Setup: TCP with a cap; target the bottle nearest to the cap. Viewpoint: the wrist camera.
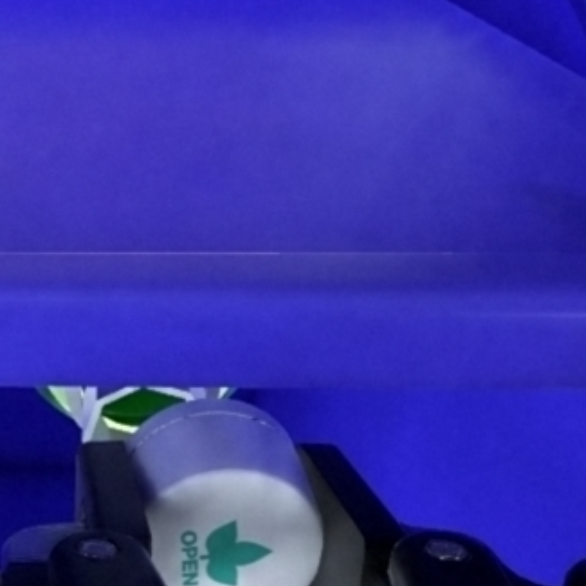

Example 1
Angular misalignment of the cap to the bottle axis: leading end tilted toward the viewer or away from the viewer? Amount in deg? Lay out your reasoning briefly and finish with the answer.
If it were straight, the cap would be seen about 35° from end-on
It's seen about 35° from end-on
Its back end leans 35 - 35 = 0°
So: 0 deg
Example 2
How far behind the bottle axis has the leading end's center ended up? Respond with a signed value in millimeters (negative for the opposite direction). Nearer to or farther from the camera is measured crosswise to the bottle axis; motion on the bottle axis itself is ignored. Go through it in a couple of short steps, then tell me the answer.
Leading end at (204, 476), bottle at (146, 436)
Gap along the axis ≈ 28.8 mm
Pushed straight on, it lands at (191, 388)
Its miss has a component of 42.8 px toward the viewer
Scale that way ≈ 4.49 px/mm
Offset = 42.8 / 4.49 = 9.5 mm
So: -9.5
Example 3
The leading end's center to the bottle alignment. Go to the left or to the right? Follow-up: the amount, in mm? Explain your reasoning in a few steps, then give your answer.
Leading end at (204, 476), bottle at (146, 436)
Gap along the axis ≈ 28.8 mm
Pushed straight on, it lands at (191, 388)
Its miss has a component of 50.2 px to the right
Scale that way ≈ 5.34 px/mm
Offset = 50.2 / 5.34 = 9.4 mm
So: Left, 9.4 mm
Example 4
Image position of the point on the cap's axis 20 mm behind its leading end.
(224, 552)
